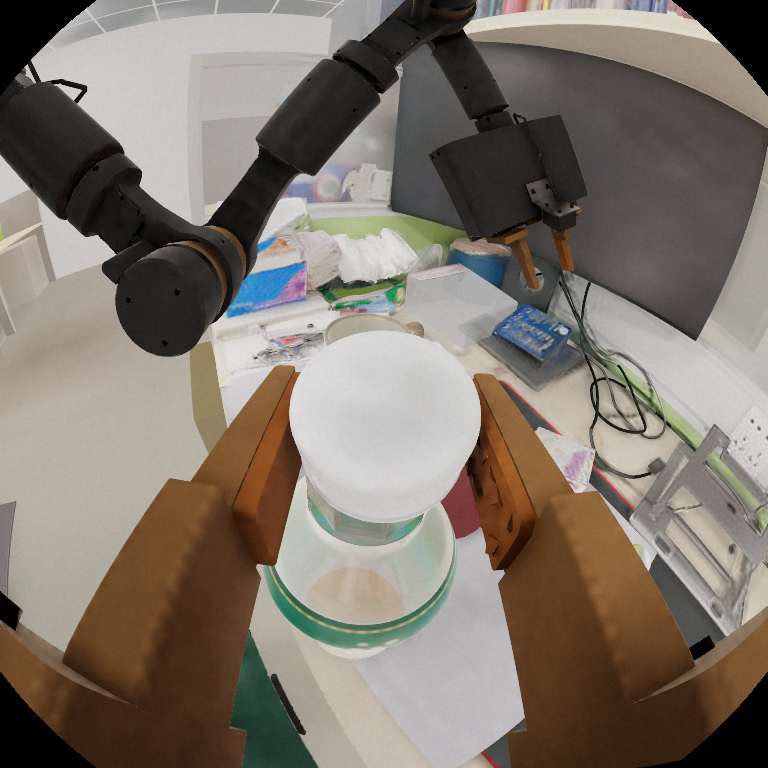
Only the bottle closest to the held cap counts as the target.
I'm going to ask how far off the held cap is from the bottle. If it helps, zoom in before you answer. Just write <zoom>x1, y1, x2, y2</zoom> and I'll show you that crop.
<zoom>220, 340, 450, 570</zoom>
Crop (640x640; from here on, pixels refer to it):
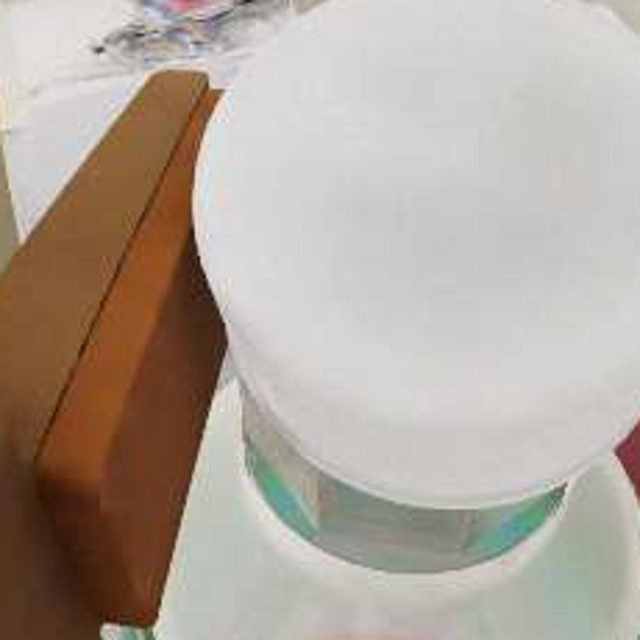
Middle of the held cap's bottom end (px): [453, 288]
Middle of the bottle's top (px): [418, 351]
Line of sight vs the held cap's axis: 24.9°
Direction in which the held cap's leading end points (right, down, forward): [-0.04, 0.58, 0.82]
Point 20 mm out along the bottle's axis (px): [446, 135]
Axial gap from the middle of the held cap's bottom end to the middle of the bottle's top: 0.0044 m
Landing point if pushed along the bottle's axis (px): [446, 327]
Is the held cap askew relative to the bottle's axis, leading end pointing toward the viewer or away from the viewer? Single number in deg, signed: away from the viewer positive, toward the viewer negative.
14.7
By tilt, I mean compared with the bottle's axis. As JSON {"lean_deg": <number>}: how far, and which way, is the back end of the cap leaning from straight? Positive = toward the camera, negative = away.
{"lean_deg": 14.7}
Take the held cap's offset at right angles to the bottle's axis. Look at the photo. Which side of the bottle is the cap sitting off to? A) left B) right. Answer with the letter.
B
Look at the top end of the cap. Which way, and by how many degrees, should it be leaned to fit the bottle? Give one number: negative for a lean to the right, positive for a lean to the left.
-2.2°
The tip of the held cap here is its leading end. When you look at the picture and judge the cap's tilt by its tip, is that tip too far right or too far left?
The tip is too far right.
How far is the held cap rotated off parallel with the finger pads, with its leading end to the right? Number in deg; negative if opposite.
0.4
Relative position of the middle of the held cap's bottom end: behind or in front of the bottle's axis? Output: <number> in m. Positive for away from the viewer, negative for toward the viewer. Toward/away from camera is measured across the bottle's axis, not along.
0.0024
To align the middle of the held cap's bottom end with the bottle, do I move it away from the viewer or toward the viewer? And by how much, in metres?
0.0024 m toward
